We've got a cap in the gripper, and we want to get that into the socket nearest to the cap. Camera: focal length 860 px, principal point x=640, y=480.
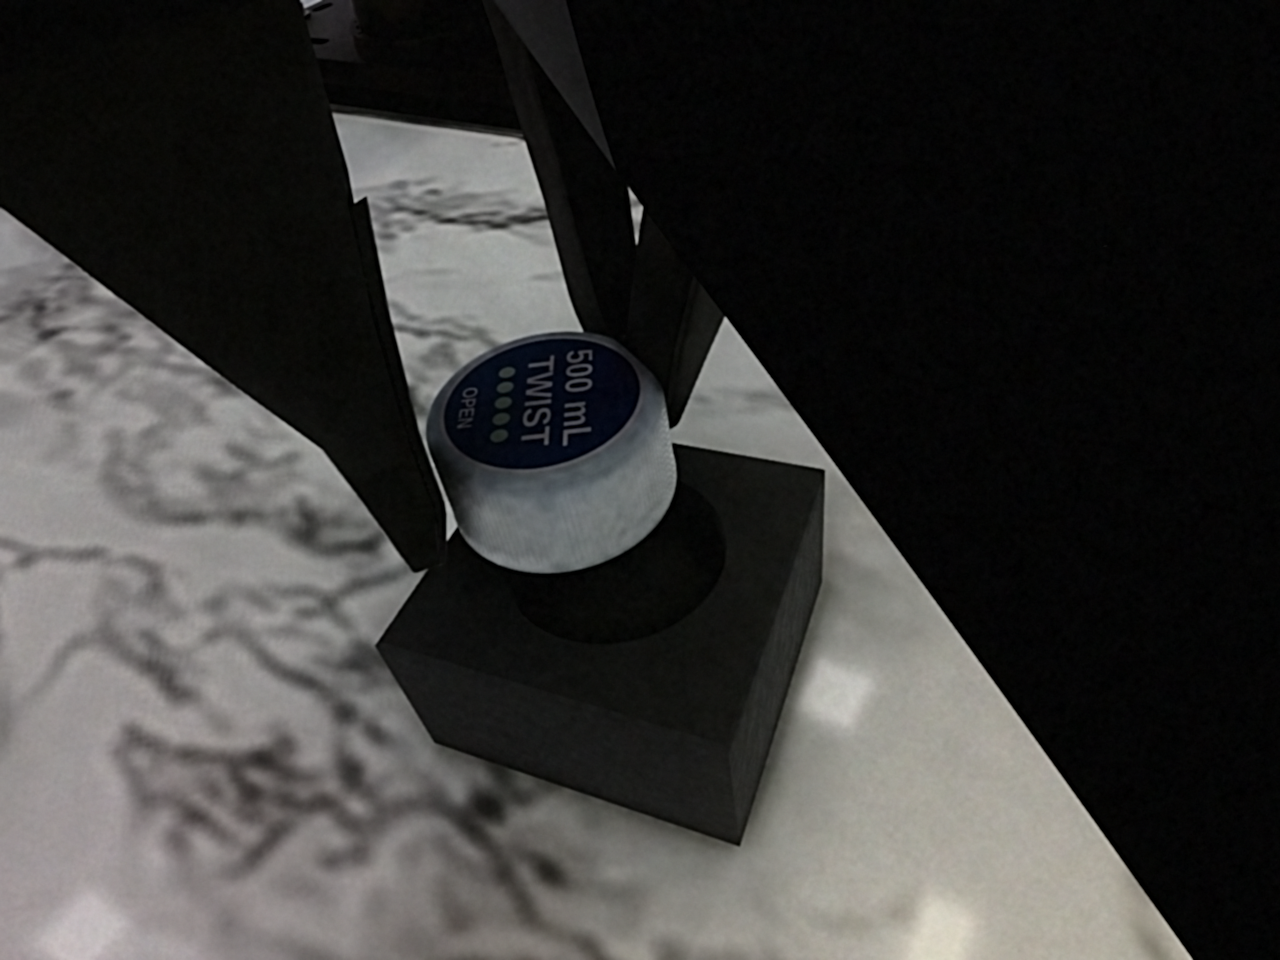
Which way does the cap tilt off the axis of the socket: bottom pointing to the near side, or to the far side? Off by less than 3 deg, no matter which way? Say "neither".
neither
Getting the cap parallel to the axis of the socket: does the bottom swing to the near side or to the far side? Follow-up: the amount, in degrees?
1 deg to the near side
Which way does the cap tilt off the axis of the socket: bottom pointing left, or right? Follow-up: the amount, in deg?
0 deg
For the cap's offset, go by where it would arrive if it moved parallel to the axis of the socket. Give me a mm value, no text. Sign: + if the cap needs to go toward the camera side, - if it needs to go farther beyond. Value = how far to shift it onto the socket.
3.7
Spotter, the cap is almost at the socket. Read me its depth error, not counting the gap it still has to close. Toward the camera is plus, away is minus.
-3.7 mm
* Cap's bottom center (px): x=564, y=484
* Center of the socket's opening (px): x=614, y=549
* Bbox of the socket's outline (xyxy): [504, 470, 726, 643]
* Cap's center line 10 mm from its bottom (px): x=550, y=430
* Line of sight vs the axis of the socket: 41 deg
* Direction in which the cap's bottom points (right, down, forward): [0.12, 0.69, 0.71]
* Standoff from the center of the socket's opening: 11.2 mm
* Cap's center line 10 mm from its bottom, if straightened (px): x=549, y=430
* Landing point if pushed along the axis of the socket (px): x=579, y=538
